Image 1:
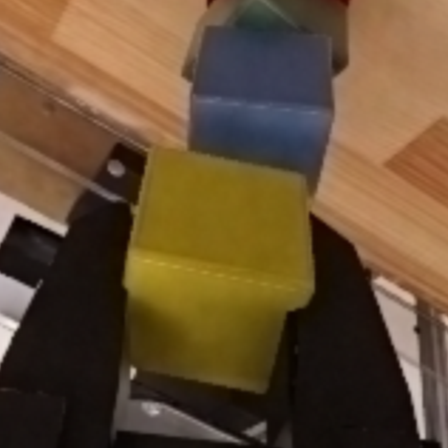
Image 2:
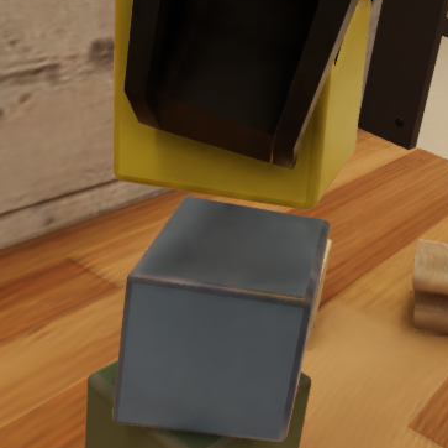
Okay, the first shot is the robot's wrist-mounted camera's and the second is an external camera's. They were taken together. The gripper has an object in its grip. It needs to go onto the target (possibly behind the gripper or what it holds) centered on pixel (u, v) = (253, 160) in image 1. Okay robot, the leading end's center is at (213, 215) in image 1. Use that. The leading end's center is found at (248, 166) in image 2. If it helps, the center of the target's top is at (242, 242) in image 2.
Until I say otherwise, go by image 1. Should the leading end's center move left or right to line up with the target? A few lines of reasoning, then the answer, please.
Leading end at (213, 215), target at (253, 160)
Gap along the axis ≈ 18.0 mm
Pushed straight on, it lands at (225, 157)
Its miss has a component of 28.1 px left
Scale that way ≈ 4.68 px/mm
Offset = 28.1 / 4.68 = 6.0 mm
Answer: Right
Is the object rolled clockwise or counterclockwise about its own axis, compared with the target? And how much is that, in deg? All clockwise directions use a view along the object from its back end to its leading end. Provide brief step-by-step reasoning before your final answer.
Across its leading end, its midline runs from (141, 201) to (285, 230)
Matched to the target, that would run from (140, 209) to (287, 222)
So it's rolled about 8° clockwise
Answer: Clockwise, 8°
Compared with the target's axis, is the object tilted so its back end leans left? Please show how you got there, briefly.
Leading end at (213, 215)
20 mm back along its center line: (205, 290)
If it were straight, that would be at (196, 295)
The difference has a component of 7.6 px right
At about 5.71 px/mm, that's 7.6 / 5.71 = 1.3 mm
Its back end leans asin(1.3 / 20) = 4° that way, so its leading end points left
Answer: No
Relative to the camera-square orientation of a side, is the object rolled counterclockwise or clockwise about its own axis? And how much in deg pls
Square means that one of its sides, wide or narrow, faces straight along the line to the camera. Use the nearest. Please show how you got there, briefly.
Across its leading end, its midline runs from (141, 201) to (285, 230)
Square to the camera, that would run from (140, 208) to (287, 223)
So it's rolled about 7° clockwise
Answer: Clockwise, 7°
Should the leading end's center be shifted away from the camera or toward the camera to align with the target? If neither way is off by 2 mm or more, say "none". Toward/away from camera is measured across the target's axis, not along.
none
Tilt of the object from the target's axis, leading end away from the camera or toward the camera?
Away
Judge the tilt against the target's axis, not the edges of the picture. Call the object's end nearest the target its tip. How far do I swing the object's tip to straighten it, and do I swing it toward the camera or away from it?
5°, toward the camera
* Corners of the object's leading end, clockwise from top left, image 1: (151, 140), (308, 171), (266, 280), (133, 253)
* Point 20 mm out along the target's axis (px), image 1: (242, 227)
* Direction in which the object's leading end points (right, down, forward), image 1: [0.14, -0.67, 0.73]
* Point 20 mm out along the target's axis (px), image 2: (257, 141)
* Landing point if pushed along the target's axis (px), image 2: (234, 260)
